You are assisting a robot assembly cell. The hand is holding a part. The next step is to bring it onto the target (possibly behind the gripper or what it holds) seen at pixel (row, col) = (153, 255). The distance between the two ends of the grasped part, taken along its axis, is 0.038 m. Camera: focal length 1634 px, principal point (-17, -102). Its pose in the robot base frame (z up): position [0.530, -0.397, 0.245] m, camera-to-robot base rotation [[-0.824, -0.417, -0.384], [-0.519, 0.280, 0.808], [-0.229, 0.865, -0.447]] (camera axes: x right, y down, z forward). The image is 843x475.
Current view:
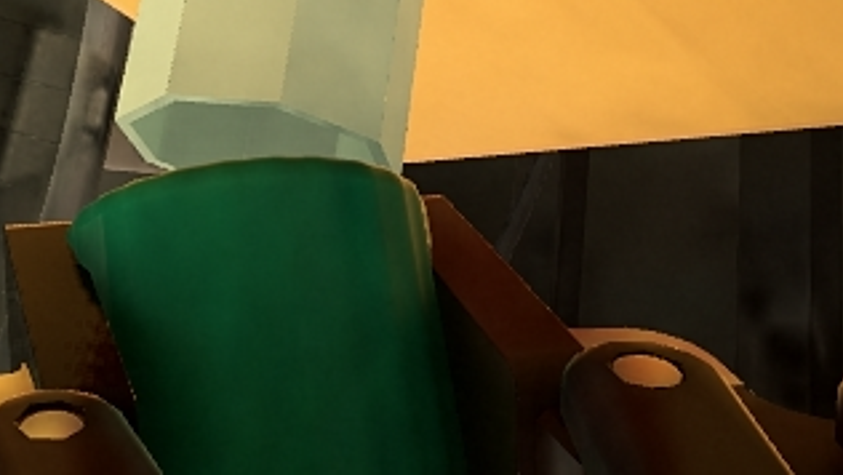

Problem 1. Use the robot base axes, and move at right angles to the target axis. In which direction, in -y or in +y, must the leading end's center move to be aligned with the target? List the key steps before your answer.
Move right ≈ 0.5 mm, along [-0.79, -0.61, 0.00]
Move away from the camera ≈ 3.4 mm, along [-0.61, 0.79, 0.00]
y: 0.5 × -0.61 + 3.4 × 0.79 = 2.4 mm
=> +y

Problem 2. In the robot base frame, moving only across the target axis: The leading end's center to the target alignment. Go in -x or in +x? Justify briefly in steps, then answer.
Move right ≈ 0.5 mm, along [-0.79, -0.61, 0.00]
Move away from the camera ≈ 3.4 mm, along [-0.61, 0.79, 0.00]
x: 0.5 × -0.79 + 3.4 × -0.61 = -2.5 mm
=> -x

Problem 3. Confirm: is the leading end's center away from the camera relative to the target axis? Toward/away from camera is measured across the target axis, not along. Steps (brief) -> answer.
Leading end at (240, 210), target at (255, 153)
Gap along the axis ≈ 7.3 mm
Pushed straight on, it lands at (252, 140)
Its miss has a component of 11.8 px toward the camera
Scale that way ≈ 3.45 px/mm
Offset = 11.8 / 3.45 = 3.4 mm
=> No

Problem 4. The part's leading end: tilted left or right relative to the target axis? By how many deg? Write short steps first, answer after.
Leading end at (240, 210)
20 mm back along its center line: (270, 420)
If it were straight, that would be at (206, 415)
The difference has a component of 63.7 px right
At about 11.08 px/mm, that's 63.7 / 11.08 = 5.7 mm
Its rear end leans asin(5.7 / 20) = 17° that way, so its leading end points left
=> Left, 17 deg

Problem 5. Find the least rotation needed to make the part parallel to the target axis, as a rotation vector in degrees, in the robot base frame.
[-10, 14, 0]

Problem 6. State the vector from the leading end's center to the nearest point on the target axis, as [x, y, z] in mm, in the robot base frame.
[-2.5, 2.4, 0.0]

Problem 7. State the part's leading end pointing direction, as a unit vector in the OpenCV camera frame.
[-0.06, -0.88, 0.48]

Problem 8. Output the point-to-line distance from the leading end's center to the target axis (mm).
3.4 mm
